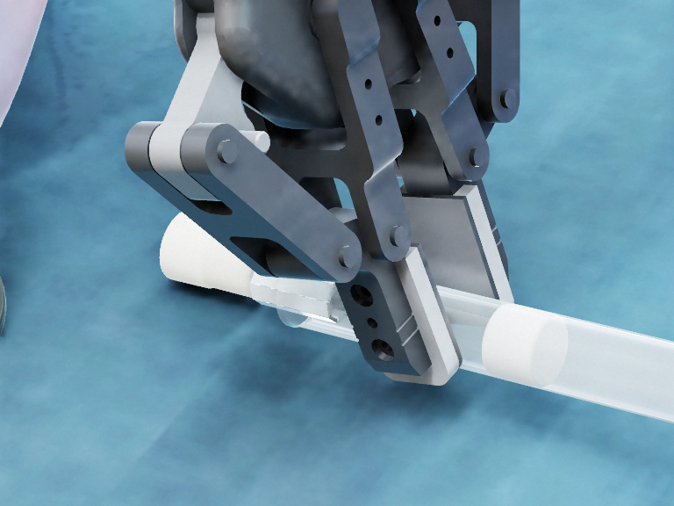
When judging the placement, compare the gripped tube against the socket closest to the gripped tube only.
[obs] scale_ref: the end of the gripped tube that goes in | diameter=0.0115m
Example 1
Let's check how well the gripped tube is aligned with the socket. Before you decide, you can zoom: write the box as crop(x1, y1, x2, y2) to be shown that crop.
crop(190, 210, 340, 360)
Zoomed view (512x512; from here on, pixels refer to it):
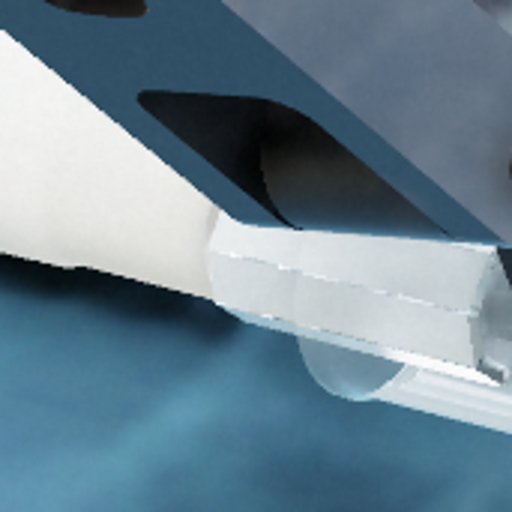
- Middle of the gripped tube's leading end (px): (256, 242)
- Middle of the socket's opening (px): (250, 212)
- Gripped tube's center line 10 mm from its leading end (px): (360, 268)
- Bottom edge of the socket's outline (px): (222, 291)
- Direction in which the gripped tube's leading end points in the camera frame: [-0.81, -0.19, 0.55]
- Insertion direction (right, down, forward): [-0.85, -0.28, 0.45]
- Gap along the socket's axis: 5 mm
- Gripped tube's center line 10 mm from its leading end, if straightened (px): (365, 280)
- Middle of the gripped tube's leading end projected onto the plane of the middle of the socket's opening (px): (205, 225)
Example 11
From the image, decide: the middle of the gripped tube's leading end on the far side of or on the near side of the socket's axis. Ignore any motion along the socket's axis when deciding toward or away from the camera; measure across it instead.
Near side
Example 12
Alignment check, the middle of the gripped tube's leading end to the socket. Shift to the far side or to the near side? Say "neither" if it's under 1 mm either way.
Far side
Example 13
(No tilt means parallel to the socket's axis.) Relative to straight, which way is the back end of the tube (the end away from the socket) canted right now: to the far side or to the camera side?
Camera side
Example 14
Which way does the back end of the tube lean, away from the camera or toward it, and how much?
Toward the camera, 7.1 degrees.
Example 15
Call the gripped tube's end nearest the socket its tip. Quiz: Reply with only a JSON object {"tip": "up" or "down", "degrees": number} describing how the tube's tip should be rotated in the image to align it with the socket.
{"tip": "up", "degrees": 4.2}
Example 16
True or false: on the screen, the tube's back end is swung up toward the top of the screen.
True
